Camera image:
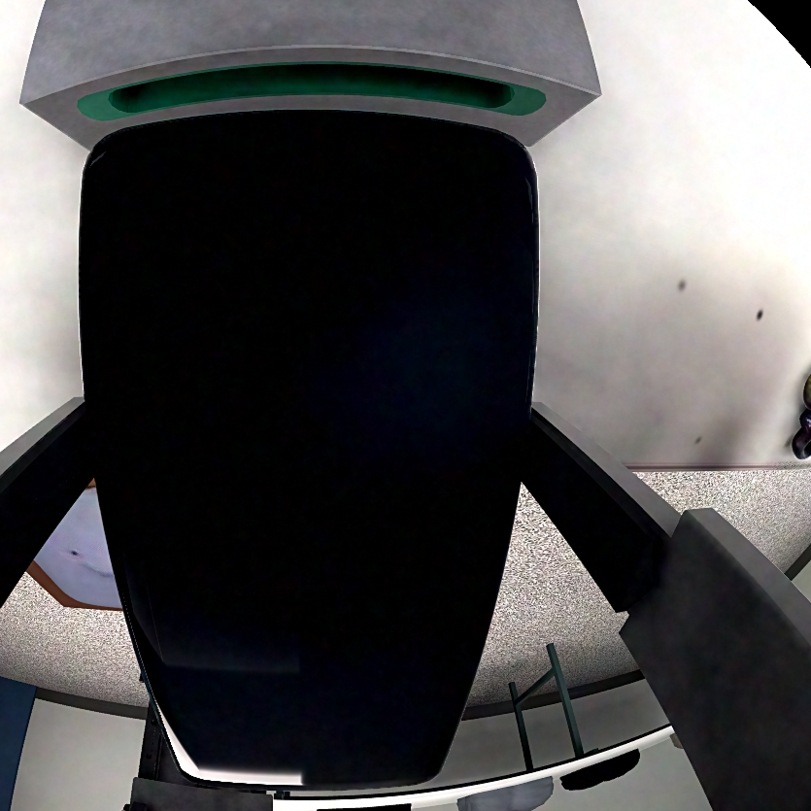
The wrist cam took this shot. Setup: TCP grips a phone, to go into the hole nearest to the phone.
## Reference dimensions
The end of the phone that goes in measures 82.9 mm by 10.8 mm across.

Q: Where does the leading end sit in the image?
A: [310, 113]
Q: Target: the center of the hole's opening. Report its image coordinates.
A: [310, 79]
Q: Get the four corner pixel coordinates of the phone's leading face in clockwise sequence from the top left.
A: [100, 126], [519, 127], [501, 143], [119, 141]
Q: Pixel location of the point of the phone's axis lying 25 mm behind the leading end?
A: [308, 241]
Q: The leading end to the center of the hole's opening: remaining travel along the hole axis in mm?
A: 13 mm
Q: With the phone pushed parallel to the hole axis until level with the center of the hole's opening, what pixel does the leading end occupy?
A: [309, 59]
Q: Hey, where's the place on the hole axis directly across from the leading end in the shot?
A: [311, 130]
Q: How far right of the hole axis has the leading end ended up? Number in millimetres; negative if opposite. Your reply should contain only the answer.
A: 0
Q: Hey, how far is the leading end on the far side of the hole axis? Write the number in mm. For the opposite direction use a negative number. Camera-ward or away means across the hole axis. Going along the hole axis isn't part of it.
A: -8
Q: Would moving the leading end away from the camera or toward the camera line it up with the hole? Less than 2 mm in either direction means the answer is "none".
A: Away
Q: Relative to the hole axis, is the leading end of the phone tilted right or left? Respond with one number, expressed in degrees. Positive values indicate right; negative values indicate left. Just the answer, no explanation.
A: 1.0
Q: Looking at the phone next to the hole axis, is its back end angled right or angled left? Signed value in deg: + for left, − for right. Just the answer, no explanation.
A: 1.0
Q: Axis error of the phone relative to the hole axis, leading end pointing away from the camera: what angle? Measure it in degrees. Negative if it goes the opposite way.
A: -1.2
